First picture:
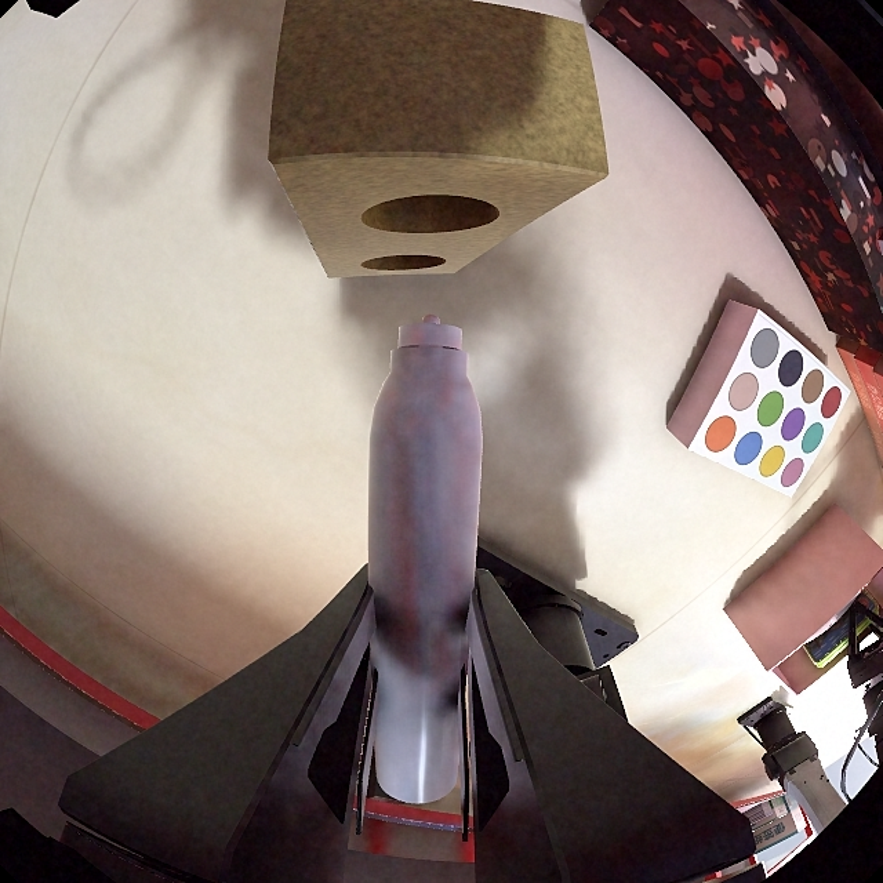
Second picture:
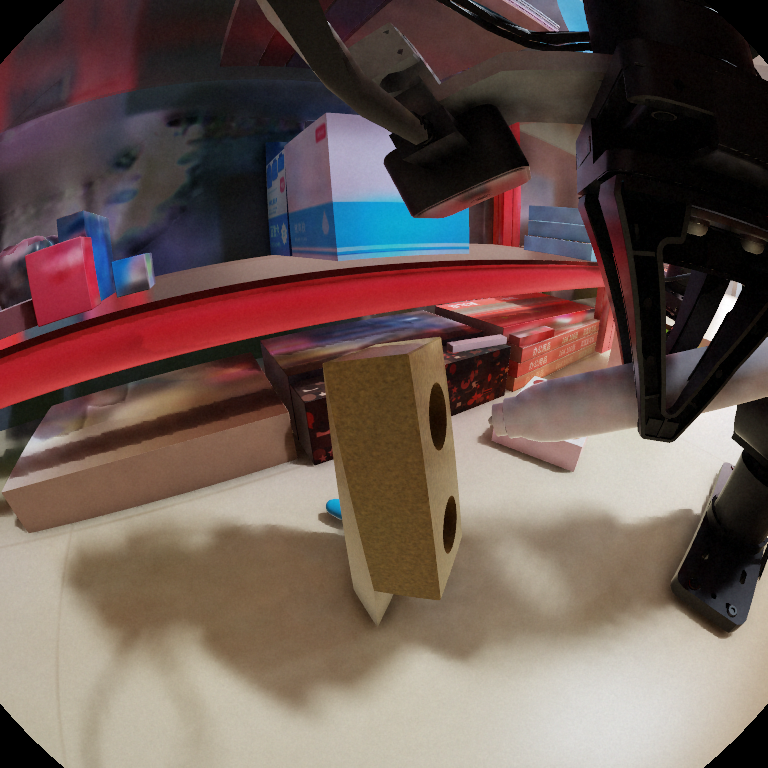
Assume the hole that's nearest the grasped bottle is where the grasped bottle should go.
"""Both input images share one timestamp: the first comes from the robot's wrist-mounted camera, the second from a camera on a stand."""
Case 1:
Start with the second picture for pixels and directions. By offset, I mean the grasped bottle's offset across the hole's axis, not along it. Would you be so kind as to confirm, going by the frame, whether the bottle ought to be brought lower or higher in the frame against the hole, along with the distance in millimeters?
Higher, 2.9 mm
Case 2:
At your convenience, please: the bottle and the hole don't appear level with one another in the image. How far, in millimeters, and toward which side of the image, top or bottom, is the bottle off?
Toward the bottom, 2.9 mm
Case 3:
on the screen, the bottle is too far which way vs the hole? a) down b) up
a
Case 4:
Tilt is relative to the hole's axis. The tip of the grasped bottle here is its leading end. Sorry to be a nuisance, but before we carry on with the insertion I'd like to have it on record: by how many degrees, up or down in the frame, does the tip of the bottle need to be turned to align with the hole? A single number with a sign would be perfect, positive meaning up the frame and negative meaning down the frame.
+6°
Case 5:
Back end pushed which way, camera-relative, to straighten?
Away from the camera.
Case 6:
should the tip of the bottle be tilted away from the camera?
no
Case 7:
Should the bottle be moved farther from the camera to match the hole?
No
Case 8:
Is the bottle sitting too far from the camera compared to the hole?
Yes
